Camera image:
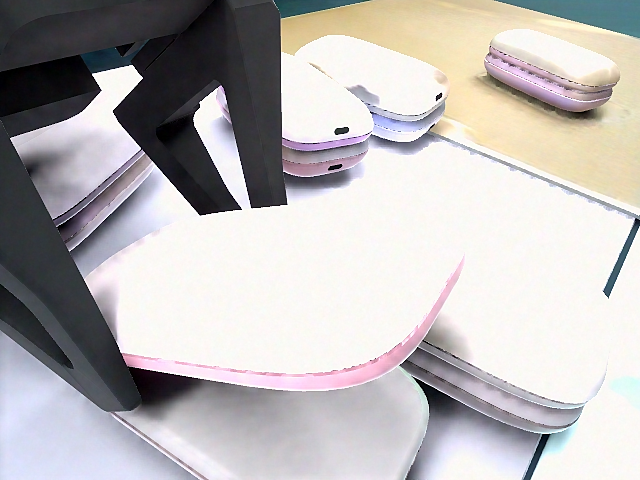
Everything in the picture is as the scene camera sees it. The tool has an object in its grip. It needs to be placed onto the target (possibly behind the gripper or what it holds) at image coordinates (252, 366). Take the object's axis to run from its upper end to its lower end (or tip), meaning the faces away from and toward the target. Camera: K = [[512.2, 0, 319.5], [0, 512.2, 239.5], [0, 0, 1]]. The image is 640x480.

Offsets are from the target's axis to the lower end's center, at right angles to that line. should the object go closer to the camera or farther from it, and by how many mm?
farther from the camera, 1.0 mm
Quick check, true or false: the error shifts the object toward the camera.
True
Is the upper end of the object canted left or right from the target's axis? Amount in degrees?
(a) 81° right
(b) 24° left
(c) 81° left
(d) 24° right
b
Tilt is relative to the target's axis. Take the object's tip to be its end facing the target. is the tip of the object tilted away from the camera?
no
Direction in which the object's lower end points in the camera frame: [0.29, 0.89, 0.34]
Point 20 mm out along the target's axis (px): x=257, y=314
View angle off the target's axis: 39°
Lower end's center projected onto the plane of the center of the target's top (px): x=252, y=369
